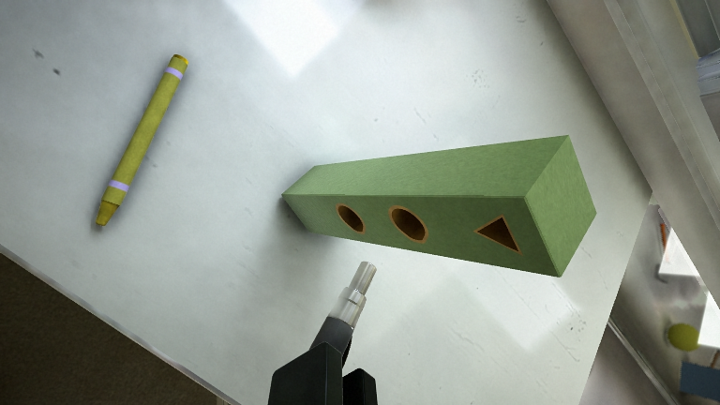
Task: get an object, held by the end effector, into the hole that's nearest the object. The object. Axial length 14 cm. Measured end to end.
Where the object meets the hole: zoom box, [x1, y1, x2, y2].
[270, 170, 450, 350]
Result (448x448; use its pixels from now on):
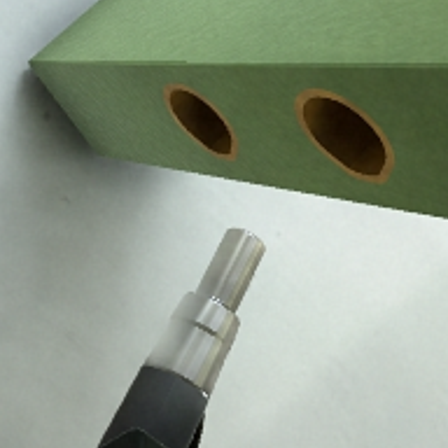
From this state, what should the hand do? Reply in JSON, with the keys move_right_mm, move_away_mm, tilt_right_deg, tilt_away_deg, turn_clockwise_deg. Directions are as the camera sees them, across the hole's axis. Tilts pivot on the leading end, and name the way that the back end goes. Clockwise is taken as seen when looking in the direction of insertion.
{"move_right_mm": 0.9, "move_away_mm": 2.0, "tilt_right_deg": -14, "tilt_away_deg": 2, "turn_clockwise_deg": 0}
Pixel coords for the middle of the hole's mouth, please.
(344, 137)
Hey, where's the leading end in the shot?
(246, 238)
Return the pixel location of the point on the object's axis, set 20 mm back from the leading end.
(182, 368)
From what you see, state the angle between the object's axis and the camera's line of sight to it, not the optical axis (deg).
69 degrees
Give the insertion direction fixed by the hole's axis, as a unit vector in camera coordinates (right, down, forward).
[0.64, -0.64, 0.44]
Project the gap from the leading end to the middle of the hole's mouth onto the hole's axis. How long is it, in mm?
23 mm
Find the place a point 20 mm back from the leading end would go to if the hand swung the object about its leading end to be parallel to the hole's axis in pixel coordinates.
(150, 346)
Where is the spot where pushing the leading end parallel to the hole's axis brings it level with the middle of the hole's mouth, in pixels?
(344, 128)
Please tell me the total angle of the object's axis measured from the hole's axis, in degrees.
14 degrees
